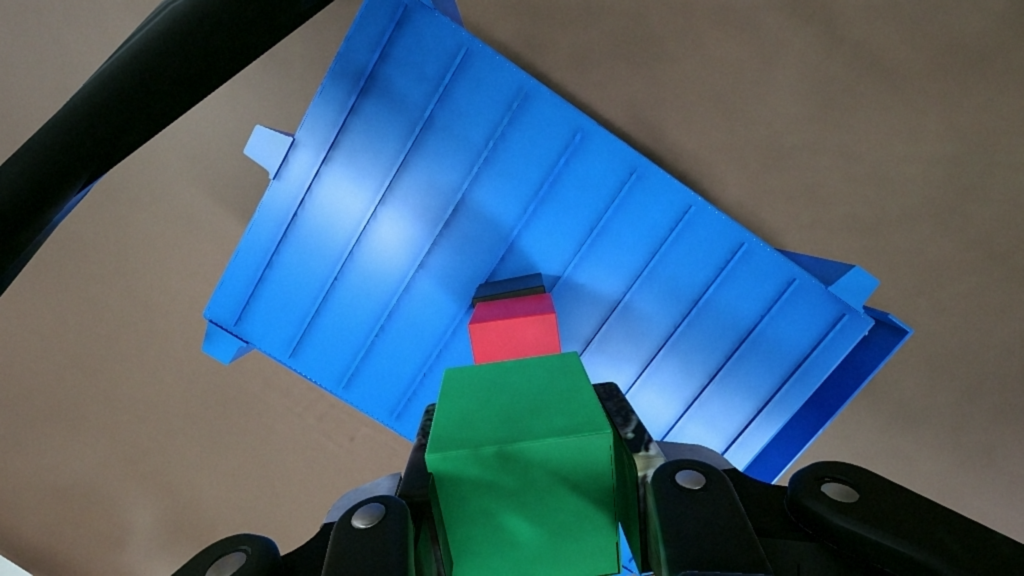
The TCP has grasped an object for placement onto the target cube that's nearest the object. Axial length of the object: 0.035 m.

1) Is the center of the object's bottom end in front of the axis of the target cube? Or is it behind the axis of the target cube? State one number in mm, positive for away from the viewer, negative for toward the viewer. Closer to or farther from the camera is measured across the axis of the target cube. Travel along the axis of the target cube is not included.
-5.4
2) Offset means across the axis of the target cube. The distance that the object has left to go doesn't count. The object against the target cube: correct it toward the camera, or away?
away
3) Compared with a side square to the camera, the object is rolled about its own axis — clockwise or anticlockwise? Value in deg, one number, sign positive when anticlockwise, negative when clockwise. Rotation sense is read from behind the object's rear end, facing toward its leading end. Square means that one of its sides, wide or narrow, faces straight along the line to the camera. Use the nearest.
1.7
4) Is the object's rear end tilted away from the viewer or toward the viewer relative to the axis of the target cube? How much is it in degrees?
Away, 4.2°
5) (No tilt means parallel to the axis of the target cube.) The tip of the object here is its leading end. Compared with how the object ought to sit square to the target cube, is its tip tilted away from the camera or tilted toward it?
Toward it
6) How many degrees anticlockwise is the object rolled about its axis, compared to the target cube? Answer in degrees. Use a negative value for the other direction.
-1.3
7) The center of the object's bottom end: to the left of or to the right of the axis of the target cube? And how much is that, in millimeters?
Right, 0.8 mm
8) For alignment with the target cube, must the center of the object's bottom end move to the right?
No
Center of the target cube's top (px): [517, 360]
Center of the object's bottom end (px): [518, 416]
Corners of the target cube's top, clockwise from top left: [466, 324], [556, 312], [567, 395], [481, 406]
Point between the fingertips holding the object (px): [519, 421]
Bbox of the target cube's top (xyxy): [466, 312, 567, 406]
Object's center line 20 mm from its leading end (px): [524, 466]
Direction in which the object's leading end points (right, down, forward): [-0.05, -0.28, 0.96]
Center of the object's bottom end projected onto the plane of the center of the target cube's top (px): [520, 347]
